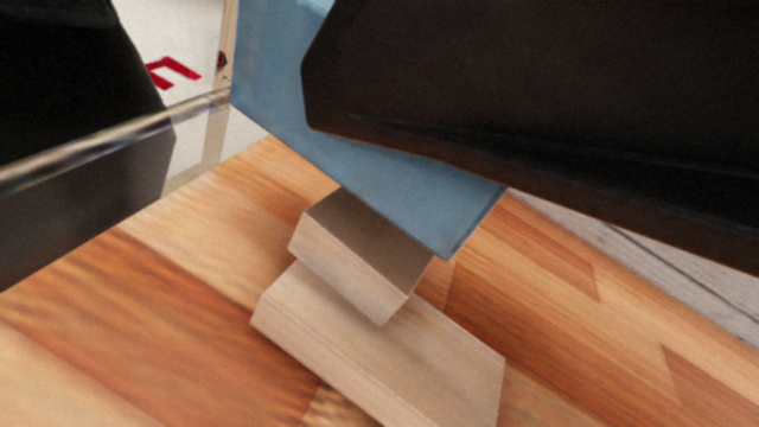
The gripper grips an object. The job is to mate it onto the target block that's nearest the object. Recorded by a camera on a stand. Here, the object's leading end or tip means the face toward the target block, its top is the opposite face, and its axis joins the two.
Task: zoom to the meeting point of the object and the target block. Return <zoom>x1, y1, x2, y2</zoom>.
<zoom>120, 20, 510, 410</zoom>
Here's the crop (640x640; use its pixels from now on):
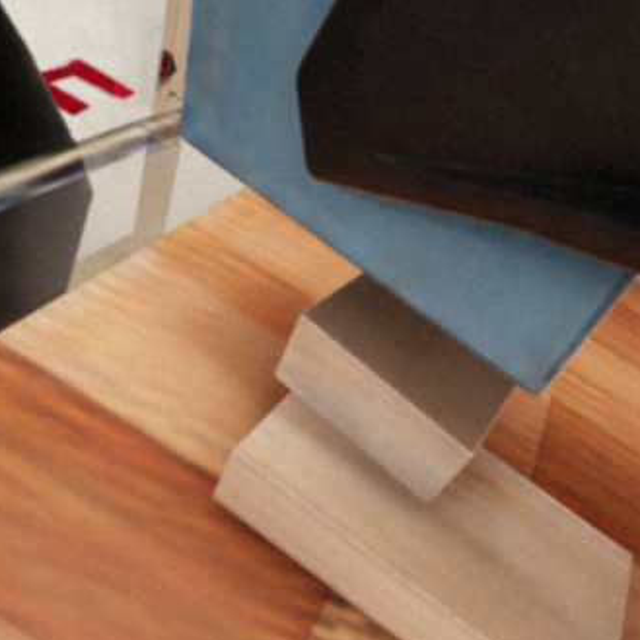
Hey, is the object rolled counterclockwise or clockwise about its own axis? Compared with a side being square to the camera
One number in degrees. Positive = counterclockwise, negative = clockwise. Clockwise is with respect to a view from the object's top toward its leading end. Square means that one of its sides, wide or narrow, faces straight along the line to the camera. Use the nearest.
-22.3
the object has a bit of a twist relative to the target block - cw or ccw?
cw
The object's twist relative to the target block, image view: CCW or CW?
CW
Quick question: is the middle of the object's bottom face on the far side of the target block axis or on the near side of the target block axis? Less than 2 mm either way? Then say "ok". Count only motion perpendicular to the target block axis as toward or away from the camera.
far side
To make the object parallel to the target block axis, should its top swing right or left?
right
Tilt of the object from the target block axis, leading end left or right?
right
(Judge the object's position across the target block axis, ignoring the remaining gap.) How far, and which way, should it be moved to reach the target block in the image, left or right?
12.6 mm right
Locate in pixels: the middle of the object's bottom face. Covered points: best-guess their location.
[399, 226]
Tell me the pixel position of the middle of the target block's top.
[435, 331]
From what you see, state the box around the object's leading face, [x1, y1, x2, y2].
[175, 108, 599, 404]
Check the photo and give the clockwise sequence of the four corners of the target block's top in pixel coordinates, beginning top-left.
[297, 312], [406, 239], [545, 346], [475, 458]
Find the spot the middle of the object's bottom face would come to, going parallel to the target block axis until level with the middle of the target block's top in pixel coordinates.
[377, 268]
